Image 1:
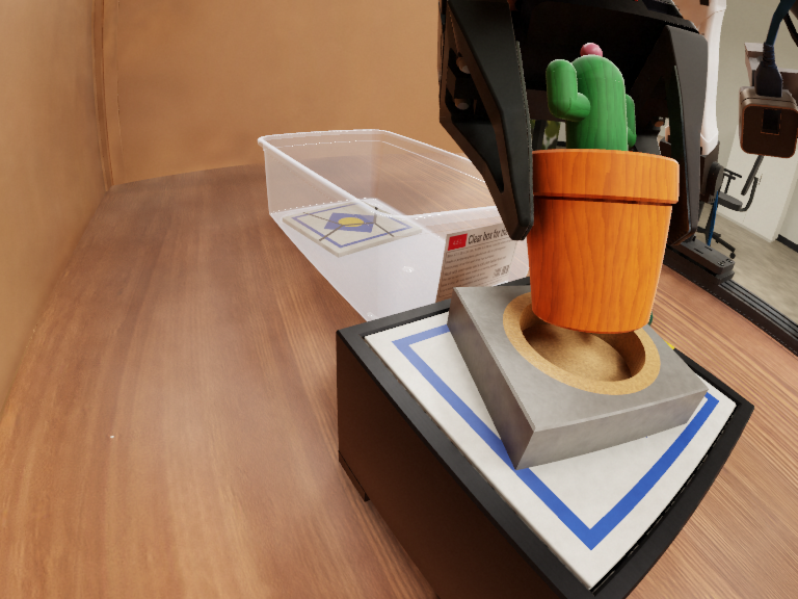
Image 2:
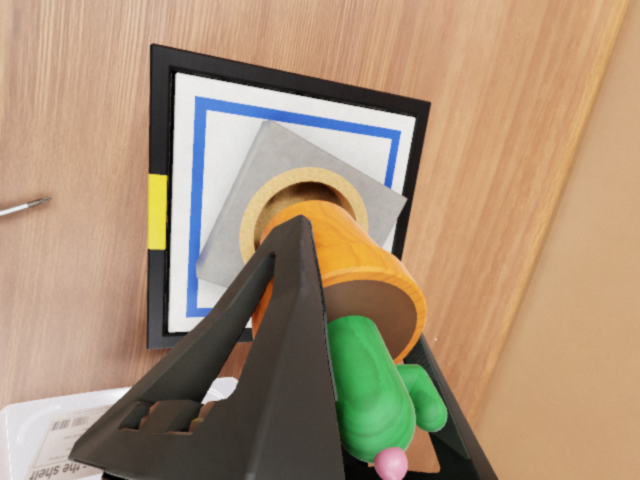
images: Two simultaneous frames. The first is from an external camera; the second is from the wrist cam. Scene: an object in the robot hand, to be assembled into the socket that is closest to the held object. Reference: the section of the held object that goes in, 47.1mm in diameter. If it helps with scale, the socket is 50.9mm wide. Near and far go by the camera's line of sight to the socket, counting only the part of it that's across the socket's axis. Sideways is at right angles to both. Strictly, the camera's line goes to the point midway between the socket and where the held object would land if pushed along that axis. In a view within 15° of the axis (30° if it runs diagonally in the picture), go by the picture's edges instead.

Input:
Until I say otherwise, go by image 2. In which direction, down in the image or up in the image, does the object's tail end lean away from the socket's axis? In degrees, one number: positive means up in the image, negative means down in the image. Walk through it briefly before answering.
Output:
Leading end at (309, 243)
50 mm back along its center line: (340, 325)
If it were straight, that would be at (358, 285)
The difference has a component of 40.6 px down in the image
At about 2.74 px/mm, that's 40.6 / 2.74 = 14.8 mm
Its tail end leans asin(14.8 / 50) = 17° that way, so its leading end points up in the image
Answer: -17

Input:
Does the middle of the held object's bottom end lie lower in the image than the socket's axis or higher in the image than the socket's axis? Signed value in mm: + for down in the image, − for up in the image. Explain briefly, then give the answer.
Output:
Leading end at (309, 243), socket at (307, 235)
Gap along the axis ≈ 7.7 mm
Pushed straight in, it lands at (304, 238)
Its miss has a component of 2.4 px down in the image
Scale that way ≈ 2.05 px/mm
Offset = 2.4 / 2.05 = 1.2 mm
Answer: 1.2

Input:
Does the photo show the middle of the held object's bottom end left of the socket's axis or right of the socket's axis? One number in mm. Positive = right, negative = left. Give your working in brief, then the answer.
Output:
Leading end at (309, 243), socket at (307, 235)
Gap along the axis ≈ 7.7 mm
Pushed straight in, it lands at (304, 238)
Its miss has a component of 3.9 px left
Scale that way ≈ 2.04 px/mm
Offset = 3.9 / 2.04 = 1.9 mm
Answer: -1.9
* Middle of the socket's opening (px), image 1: (584, 334)
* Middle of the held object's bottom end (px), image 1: (590, 314)
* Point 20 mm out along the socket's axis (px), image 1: (601, 288)
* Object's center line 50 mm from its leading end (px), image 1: (597, 174)
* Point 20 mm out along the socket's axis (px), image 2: (322, 248)
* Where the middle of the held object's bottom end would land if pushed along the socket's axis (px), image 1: (584, 331)

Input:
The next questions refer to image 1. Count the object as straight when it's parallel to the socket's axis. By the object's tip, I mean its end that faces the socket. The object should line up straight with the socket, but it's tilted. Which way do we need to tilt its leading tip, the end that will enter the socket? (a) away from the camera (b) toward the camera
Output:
a

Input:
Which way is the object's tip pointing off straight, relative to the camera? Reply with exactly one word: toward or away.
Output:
toward
